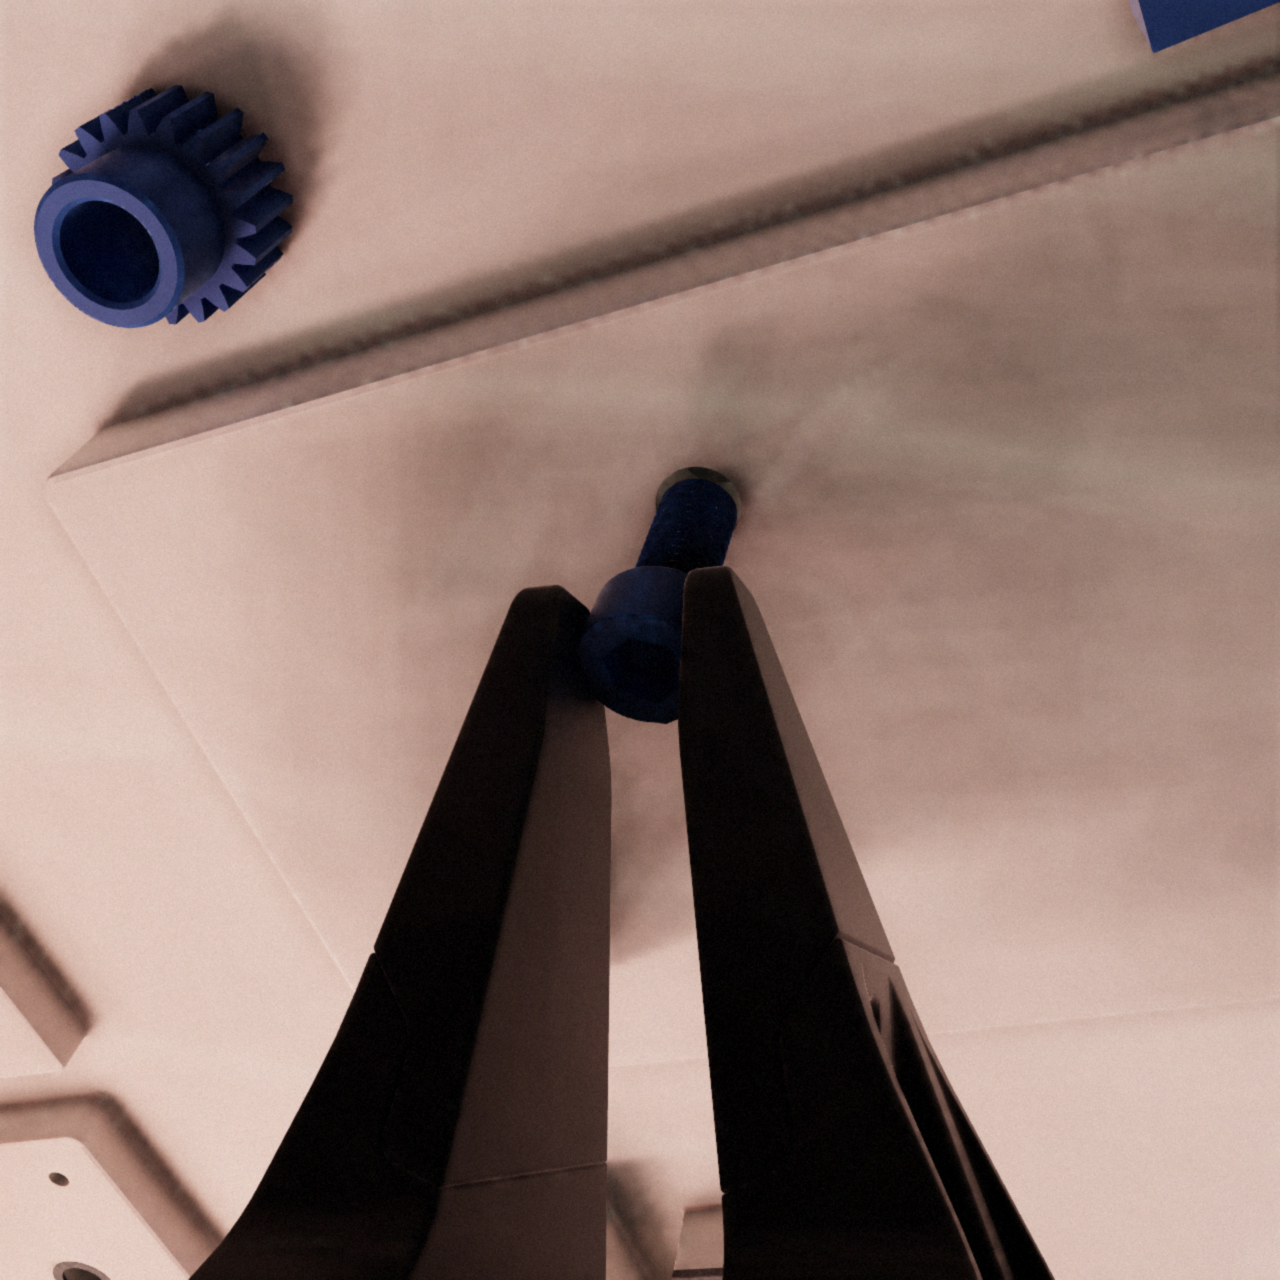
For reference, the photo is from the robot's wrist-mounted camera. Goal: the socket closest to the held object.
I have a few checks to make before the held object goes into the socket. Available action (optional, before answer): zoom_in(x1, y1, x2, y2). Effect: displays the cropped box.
zoom_in(550, 440, 850, 740)
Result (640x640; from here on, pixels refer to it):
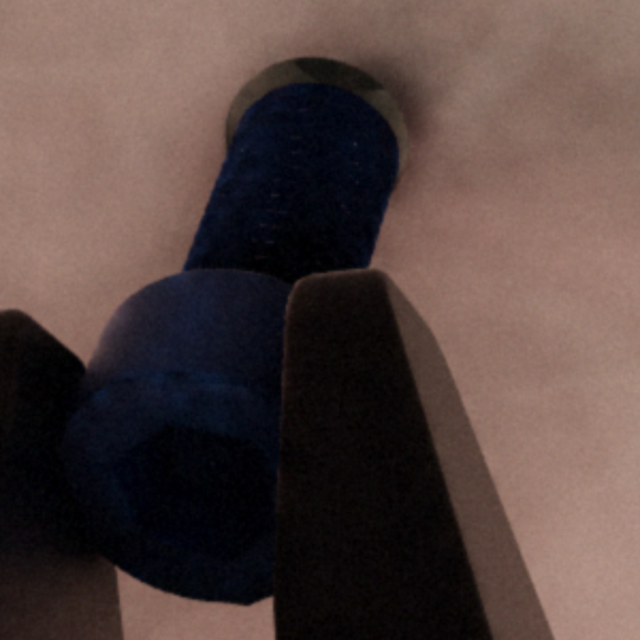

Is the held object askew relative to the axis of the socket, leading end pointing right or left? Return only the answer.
Right

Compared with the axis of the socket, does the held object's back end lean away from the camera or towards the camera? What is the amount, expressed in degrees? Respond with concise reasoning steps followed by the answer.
If it were straight, the held object would be seen about 30° from end-on
It's seen about 34° from end-on
Its back end leans 34 - 30 = 4° away from the camera, so its leading end points towards the camera
Final answer: Away, 4 deg
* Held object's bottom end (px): [318, 148]
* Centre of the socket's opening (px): [316, 141]
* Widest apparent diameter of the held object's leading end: 167 px
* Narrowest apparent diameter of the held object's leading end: 137 px
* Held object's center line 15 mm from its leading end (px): [255, 320]
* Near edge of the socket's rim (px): [340, 64]
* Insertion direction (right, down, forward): [0.18, -0.55, 0.81]
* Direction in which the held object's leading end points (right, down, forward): [0.22, -0.59, 0.77]

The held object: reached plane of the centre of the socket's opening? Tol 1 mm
Yes
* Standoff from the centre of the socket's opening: 0.9 mm
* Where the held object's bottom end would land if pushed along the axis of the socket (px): [321, 139]
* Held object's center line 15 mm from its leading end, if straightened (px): [269, 305]
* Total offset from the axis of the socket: 0.2 mm
